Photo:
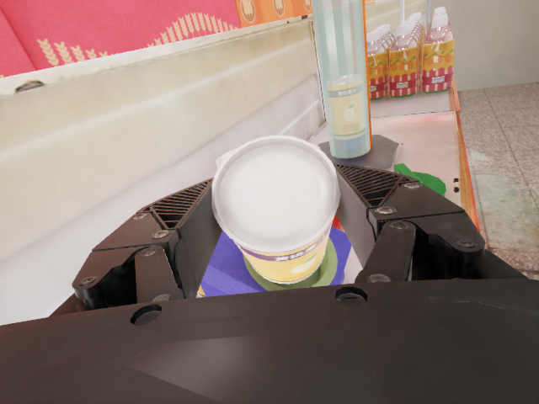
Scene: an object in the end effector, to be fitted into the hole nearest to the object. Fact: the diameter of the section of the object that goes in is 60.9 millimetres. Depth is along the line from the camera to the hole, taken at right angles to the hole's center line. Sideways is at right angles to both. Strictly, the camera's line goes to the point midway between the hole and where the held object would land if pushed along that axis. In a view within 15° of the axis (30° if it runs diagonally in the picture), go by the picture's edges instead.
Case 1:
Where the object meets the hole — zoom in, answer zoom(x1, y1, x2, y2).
zoom(160, 120, 420, 380)
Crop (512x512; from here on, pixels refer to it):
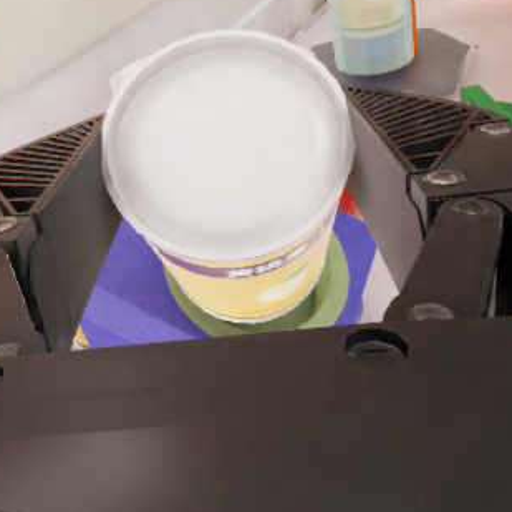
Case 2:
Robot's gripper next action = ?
Tilt the object's tail end 8° to the right and 20° further from the camera, pivoting on its leading end. Move the object 6.6 mm to the right and 7.7 mm further from the camera. Then guide it straight in.
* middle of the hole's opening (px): (257, 259)
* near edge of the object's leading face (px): (218, 318)
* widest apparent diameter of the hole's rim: 155 px
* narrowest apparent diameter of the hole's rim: 130 px
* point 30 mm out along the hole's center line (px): (274, 219)
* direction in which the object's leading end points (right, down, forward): [0.11, 0.41, 0.91]
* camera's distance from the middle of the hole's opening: 24.5 cm
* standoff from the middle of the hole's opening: 19.8 mm
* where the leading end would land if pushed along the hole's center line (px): (236, 267)
